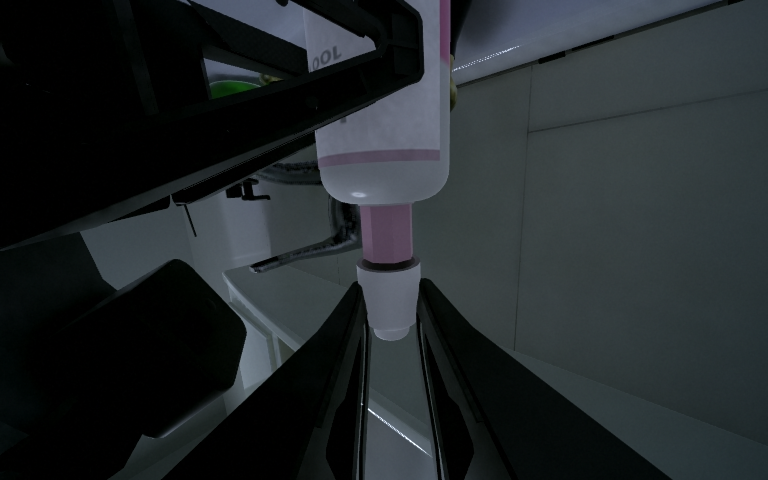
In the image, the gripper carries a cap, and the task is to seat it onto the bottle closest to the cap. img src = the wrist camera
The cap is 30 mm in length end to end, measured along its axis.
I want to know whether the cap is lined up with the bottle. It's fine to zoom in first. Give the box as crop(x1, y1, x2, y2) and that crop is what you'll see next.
crop(320, 230, 440, 350)
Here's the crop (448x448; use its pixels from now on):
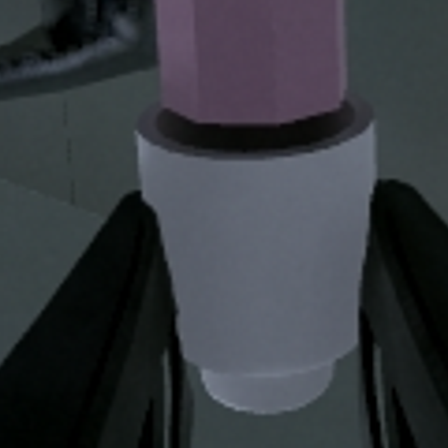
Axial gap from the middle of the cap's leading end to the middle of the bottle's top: 1.8 mm
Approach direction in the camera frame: [-0.05, -0.98, -0.22]

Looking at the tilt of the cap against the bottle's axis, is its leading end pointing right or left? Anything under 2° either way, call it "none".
none

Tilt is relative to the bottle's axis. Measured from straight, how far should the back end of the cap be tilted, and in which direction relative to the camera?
2°, toward the camera

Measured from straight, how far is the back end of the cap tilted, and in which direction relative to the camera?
2°, away from the camera
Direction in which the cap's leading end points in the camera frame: [-0.05, -0.97, -0.25]
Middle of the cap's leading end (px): [254, 115]
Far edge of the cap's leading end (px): [253, 80]
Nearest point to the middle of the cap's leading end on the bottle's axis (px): [257, 115]
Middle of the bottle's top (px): [256, 97]
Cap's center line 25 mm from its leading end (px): [265, 338]
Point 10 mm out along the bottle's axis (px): [261, 192]
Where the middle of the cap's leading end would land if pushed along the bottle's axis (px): [254, 97]
